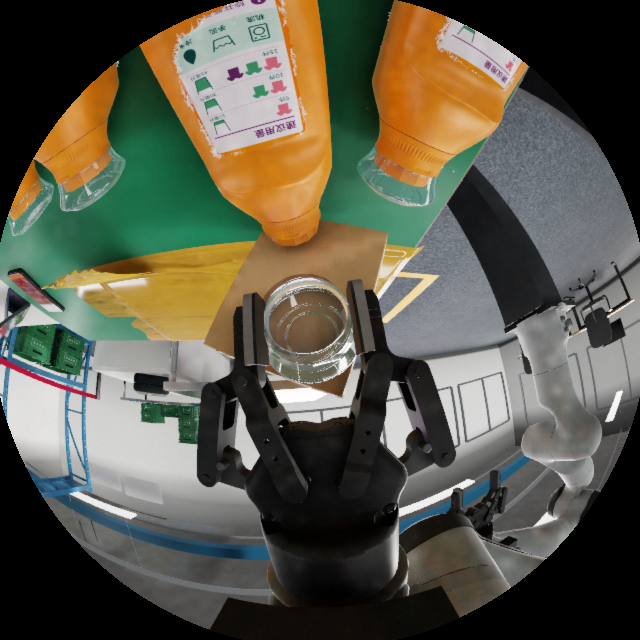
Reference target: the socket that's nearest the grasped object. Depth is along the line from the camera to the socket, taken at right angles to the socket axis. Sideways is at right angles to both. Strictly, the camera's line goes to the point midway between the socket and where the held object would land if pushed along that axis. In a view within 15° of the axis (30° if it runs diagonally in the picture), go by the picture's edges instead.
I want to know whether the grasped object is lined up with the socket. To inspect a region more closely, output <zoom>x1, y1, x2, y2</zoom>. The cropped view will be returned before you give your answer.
<zoom>190, 200, 430, 440</zoom>
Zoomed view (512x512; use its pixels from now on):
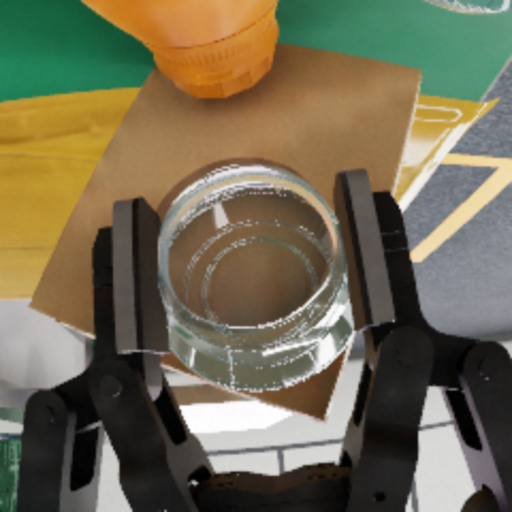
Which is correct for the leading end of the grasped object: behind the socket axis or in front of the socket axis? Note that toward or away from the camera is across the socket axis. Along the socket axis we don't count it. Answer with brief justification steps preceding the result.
Leading end at (259, 290), socket at (235, 238)
Gap along the axis ≈ 4.0 mm
Pushed straight in, it lands at (261, 294)
Its miss has a component of 62.6 px toward the viewer
Scale that way ≈ 2.83 px/mm
Offset = 62.6 / 2.83 = 22.1 mm
=> in front
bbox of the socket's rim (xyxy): [145, 157, 332, 332]
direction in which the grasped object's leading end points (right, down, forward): [0.06, 0.39, 0.92]
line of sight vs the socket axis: 27°
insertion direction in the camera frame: [0.12, 0.37, 0.92]
